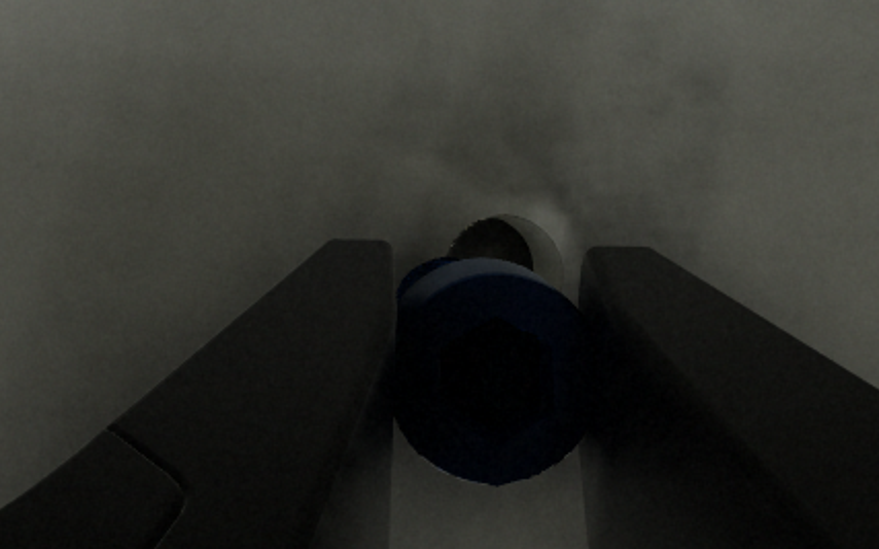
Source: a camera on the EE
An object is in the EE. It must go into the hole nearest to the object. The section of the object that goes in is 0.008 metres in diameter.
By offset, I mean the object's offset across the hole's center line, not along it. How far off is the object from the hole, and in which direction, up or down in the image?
3 mm down
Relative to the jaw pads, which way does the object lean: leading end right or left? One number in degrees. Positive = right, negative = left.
-3
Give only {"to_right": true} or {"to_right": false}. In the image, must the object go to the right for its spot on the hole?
{"to_right": true}
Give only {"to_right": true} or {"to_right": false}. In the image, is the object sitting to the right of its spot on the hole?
{"to_right": false}
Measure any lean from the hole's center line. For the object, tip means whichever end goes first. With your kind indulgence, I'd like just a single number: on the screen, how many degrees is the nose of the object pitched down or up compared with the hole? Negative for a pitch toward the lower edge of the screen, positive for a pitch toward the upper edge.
+5°
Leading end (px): (445, 310)
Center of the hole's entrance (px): (503, 275)
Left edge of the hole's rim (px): (444, 275)
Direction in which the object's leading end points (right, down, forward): [-0.06, -0.07, 1.00]
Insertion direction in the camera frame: [-0.07, 0.01, 1.00]
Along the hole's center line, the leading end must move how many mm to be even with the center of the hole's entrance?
Can't tell exactly when looking along the axis: roughly 0 to 6 mm. A side view would help.
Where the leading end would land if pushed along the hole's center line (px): (442, 309)
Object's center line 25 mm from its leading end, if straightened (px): (492, 335)
